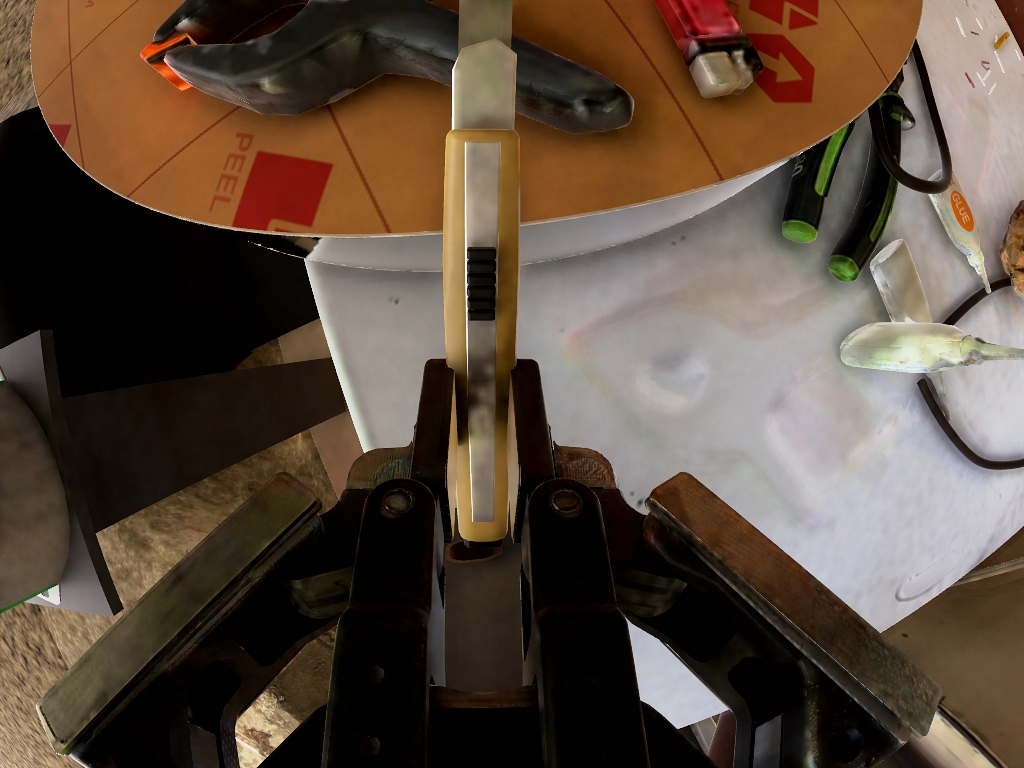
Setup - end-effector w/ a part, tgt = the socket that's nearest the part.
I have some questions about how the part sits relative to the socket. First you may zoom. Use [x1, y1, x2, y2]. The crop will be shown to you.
[410, 380, 620, 590]
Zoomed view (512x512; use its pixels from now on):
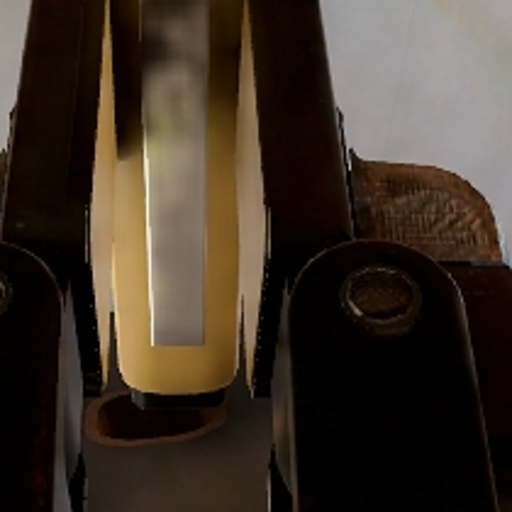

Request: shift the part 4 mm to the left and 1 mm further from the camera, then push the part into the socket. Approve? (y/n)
No. Swing the part's rear end 7° to the left and 14° further from the camera, pivoting on its leading end. Then make that move, and slide it straight in.

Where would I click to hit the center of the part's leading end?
[179, 392]

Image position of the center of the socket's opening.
[155, 413]

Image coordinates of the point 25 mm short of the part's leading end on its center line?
[177, 263]

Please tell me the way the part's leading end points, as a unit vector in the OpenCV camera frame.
[-0.03, 0.82, 0.58]

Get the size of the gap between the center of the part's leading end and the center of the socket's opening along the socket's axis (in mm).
4

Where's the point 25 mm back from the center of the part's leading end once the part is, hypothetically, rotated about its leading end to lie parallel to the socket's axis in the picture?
[142, 234]

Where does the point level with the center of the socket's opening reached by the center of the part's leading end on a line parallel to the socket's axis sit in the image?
[184, 413]

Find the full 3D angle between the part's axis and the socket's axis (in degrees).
16
